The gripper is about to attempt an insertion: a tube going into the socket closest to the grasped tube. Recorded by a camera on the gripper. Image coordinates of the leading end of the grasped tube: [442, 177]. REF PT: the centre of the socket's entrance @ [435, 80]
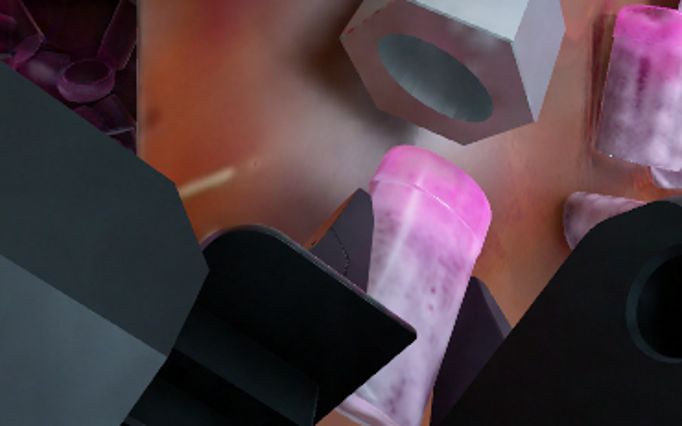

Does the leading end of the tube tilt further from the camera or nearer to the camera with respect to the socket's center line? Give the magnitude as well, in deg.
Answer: 4° further

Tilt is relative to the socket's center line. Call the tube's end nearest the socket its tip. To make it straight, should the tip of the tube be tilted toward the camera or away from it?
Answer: The tip should be tilted 4° toward the camera.

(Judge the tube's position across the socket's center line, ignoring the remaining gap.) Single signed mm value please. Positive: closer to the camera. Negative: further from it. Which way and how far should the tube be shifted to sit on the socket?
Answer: 16

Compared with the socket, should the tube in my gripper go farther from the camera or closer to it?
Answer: It should go closer to the camera.

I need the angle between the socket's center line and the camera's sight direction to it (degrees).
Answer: 53

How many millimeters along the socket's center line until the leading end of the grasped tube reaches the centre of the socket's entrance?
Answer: 19 mm

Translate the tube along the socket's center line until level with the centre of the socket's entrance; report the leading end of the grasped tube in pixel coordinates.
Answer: [463, 126]
